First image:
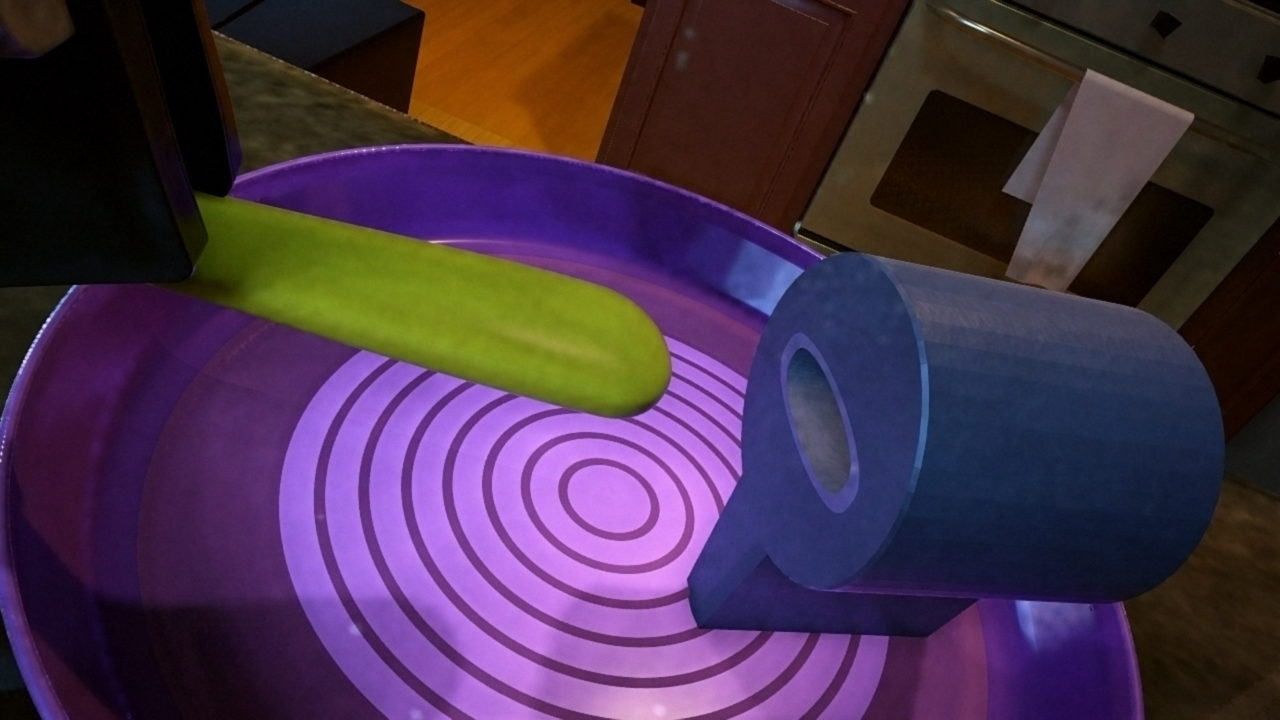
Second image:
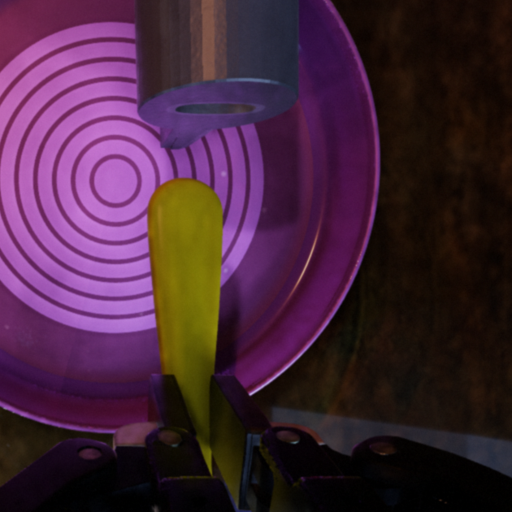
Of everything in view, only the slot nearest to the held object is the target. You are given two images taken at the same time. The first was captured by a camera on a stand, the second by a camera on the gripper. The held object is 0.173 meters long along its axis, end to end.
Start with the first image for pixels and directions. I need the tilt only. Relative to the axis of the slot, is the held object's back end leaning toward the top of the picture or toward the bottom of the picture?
up
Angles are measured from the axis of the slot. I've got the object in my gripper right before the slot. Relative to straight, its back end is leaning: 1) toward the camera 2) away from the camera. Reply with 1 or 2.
1
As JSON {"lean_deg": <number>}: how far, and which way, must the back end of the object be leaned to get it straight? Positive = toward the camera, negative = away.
{"lean_deg": -3}
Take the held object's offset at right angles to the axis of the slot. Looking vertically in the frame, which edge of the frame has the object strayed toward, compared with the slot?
The top edge
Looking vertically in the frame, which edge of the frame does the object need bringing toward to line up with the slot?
The bottom edge
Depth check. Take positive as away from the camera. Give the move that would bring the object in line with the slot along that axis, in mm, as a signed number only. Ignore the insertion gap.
-8
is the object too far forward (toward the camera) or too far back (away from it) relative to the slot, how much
too far back, 8 mm
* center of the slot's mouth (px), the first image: (816, 417)
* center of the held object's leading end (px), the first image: (668, 365)
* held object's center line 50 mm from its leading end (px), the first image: (297, 265)
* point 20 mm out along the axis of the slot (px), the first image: (683, 400)
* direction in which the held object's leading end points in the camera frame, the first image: [0.90, 0.24, 0.38]
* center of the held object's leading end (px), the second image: (184, 178)
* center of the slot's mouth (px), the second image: (215, 108)
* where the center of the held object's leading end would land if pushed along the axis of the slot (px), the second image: (183, 111)
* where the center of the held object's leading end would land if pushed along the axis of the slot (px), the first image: (790, 382)
